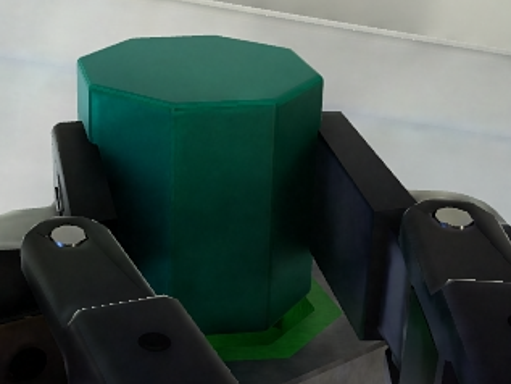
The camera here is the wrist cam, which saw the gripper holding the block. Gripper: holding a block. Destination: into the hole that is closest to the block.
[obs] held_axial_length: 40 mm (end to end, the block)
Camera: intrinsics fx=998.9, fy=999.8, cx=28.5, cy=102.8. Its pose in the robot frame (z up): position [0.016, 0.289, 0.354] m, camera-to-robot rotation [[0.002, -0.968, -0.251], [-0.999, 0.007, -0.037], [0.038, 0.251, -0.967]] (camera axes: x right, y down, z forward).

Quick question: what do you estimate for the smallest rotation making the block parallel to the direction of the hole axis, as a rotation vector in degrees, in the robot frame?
[0, 5, -1]

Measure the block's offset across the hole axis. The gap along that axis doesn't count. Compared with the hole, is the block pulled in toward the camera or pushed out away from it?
Pushed out

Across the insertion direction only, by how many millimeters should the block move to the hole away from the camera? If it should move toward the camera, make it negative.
-2 mm

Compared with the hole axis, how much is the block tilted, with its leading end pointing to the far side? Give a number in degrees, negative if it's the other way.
5

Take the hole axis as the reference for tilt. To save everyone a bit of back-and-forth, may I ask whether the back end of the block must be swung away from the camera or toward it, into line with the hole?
Away

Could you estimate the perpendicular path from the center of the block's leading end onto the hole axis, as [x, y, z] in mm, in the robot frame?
[0.0, 0.4, 1.6]

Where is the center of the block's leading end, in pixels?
(191, 279)

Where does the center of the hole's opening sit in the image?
(190, 293)

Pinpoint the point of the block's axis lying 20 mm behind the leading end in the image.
(193, 176)

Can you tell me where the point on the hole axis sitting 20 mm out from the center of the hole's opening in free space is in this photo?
(193, 185)

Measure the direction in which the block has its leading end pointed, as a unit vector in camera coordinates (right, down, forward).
[0.03, 0.94, 0.34]

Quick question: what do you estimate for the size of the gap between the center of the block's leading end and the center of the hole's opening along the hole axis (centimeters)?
0.2 cm

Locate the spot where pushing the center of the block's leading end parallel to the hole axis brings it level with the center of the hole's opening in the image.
(190, 289)
